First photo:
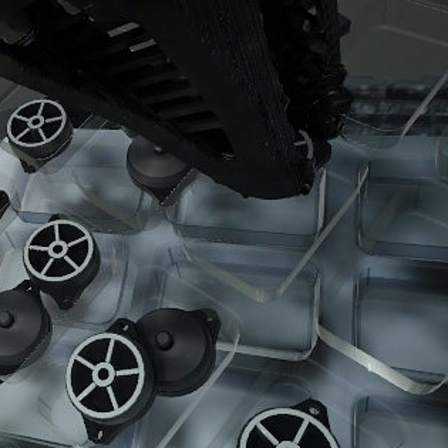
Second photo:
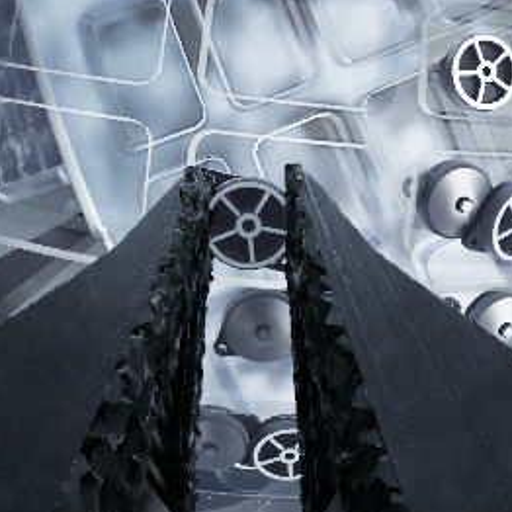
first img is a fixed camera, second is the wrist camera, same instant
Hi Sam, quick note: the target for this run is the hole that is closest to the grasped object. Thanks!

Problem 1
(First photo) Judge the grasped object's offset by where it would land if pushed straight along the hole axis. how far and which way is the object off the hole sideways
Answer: 1 mm left
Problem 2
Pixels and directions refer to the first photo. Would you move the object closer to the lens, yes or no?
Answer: Yes
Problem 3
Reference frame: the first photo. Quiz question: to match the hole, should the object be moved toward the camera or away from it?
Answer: Toward it
